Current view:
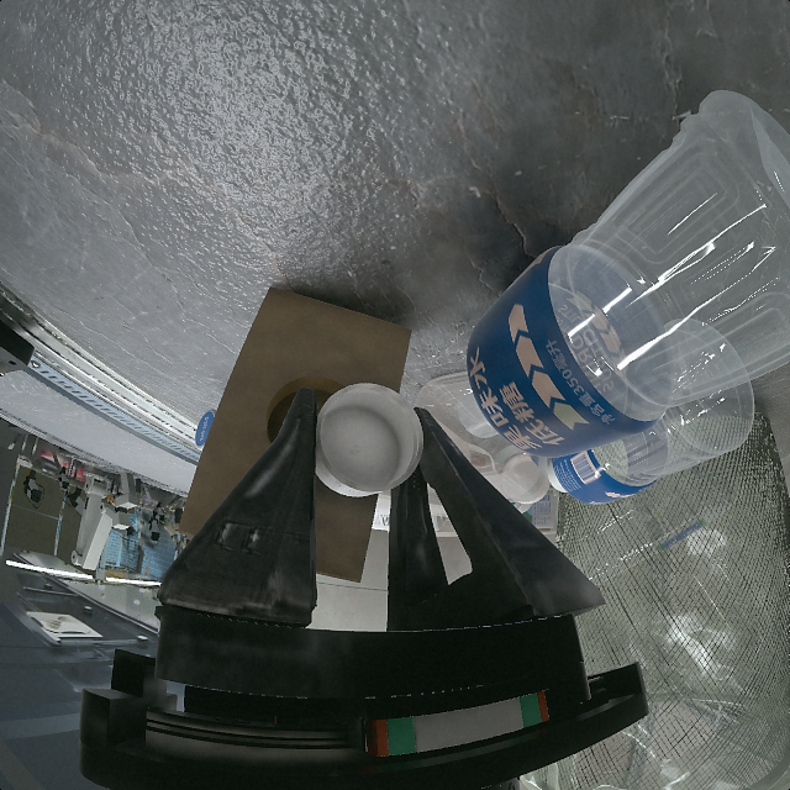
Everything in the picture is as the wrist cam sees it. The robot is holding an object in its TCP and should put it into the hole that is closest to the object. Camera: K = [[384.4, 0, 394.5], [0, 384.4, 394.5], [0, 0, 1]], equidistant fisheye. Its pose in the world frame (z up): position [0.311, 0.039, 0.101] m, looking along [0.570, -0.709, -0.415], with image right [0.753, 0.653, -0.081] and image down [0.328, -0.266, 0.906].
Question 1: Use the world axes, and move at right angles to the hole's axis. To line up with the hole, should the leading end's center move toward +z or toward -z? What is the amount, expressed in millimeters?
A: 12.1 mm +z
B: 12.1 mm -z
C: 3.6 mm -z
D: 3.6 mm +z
B
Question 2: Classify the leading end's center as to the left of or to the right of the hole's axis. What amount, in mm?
Right, 16.1 mm
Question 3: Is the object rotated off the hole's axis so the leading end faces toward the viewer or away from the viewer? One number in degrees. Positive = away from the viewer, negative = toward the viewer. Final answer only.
2
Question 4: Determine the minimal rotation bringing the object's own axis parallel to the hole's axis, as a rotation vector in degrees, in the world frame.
[-2, -1, 3]
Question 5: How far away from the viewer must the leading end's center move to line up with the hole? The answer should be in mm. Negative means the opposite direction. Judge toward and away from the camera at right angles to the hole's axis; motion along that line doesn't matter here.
8.3
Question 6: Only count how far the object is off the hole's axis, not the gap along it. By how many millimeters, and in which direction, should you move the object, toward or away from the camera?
8.3 mm away from the camera
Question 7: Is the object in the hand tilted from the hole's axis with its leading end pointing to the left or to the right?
Left
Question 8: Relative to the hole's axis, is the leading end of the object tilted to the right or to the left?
Left
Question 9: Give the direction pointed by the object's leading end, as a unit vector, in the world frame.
[0.38, -0.92, -0.05]
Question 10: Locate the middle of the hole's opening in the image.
[315, 421]
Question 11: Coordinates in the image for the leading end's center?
[355, 450]
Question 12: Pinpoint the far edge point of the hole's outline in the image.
[335, 380]
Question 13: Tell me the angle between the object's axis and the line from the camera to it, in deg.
17°
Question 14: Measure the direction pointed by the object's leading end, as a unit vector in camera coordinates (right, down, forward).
[-0.31, 0.33, 0.89]
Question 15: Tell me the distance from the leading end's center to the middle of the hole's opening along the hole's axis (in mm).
14.4 mm
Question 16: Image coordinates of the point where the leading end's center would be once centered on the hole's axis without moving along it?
[319, 407]
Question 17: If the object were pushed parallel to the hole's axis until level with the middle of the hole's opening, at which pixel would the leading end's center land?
[347, 460]
